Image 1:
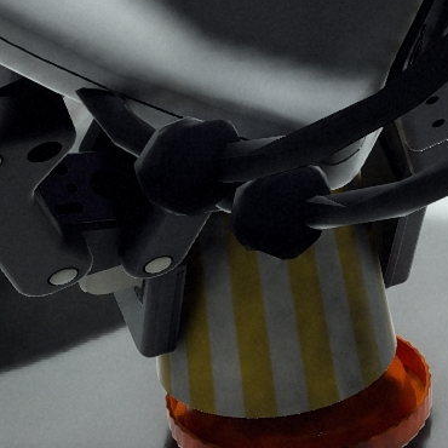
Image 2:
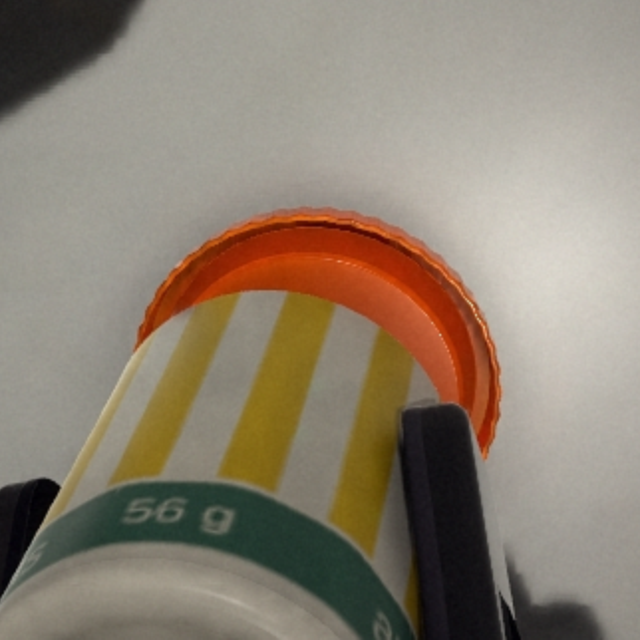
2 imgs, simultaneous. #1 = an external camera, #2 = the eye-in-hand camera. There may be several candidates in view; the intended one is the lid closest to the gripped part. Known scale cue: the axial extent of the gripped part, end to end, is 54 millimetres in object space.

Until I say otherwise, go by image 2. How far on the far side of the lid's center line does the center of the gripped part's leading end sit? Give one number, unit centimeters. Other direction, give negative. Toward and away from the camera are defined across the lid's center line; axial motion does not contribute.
0.52

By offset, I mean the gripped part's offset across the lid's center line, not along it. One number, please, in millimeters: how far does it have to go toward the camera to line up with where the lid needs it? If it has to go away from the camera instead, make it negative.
+5.2 mm

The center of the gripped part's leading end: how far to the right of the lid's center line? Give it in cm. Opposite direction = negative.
-0.27

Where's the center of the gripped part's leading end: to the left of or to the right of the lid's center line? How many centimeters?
left, 0.27 cm

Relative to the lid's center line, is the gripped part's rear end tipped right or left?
left

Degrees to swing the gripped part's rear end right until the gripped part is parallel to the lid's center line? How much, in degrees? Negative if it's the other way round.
2

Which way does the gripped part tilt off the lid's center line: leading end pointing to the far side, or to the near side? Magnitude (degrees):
far side, 1°
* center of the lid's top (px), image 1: (297, 380)
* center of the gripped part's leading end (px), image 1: (276, 355)
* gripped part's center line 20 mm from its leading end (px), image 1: (264, 263)
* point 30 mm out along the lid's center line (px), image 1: (284, 244)
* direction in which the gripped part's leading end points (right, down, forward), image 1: [0.12, 0.89, 0.44]
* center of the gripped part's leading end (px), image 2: (276, 456)
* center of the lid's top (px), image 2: (310, 397)
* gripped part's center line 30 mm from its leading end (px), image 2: (230, 592)
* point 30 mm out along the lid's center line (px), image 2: (284, 516)
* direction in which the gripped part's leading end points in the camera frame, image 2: [0.18, -0.30, 0.94]
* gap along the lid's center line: 0.87 cm
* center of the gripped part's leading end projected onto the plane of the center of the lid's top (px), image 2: (284, 425)
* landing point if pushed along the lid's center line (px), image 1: (280, 394)

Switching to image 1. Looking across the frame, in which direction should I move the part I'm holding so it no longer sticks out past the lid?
To the right.
